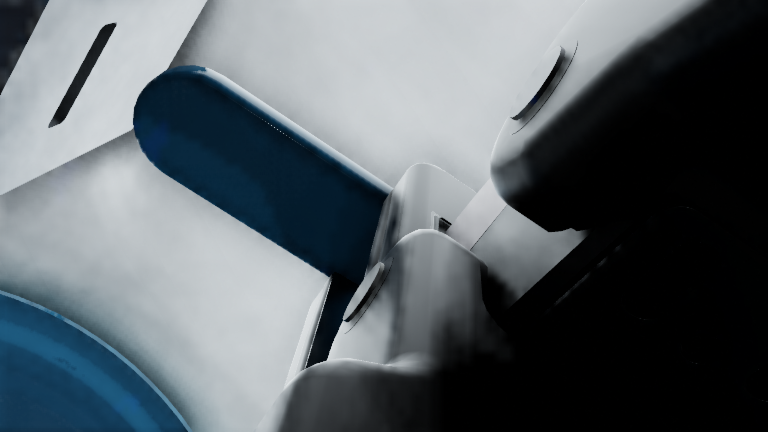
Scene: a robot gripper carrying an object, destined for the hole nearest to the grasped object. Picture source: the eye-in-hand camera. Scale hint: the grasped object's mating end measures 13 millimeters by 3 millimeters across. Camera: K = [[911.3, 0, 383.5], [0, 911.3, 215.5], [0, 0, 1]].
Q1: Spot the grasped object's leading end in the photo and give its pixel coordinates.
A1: (141, 92)

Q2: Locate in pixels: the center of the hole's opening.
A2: (82, 75)

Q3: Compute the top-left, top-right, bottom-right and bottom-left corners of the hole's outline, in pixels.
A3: (102, 25), (118, 21), (63, 122), (46, 129)

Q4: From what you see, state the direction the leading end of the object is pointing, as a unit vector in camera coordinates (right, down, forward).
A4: [-0.83, -0.54, -0.13]

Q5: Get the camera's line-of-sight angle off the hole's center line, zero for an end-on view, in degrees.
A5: 73 deg

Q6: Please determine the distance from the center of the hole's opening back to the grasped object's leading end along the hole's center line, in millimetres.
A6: 6.9 mm

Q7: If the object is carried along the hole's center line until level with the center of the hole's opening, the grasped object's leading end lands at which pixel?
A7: (89, 55)

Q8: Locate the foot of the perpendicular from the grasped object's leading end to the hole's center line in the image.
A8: (133, 111)

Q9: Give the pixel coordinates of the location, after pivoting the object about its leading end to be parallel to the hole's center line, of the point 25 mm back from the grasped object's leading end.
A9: (331, 224)

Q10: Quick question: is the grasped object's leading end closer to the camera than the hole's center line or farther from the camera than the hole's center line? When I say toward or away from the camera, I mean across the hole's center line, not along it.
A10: closer

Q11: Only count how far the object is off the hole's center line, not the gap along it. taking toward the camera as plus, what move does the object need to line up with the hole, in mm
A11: -2.2 mm

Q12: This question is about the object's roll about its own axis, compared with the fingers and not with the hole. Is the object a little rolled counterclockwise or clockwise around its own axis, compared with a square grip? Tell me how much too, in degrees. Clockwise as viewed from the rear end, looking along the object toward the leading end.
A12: counterclockwise, 7 deg

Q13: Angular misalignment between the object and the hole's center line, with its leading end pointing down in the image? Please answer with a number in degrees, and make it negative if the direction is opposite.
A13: +2

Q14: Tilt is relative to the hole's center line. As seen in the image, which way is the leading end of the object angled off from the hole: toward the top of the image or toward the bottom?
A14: bottom

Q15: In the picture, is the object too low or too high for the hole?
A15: It's too high in the picture.

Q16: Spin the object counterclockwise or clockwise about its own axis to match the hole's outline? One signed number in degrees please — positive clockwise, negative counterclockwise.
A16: +5

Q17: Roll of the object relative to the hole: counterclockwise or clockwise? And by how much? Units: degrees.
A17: counterclockwise, 5 deg

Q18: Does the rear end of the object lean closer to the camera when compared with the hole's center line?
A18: no

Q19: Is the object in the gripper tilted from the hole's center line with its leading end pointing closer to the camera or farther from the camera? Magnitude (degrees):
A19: closer, 5 deg
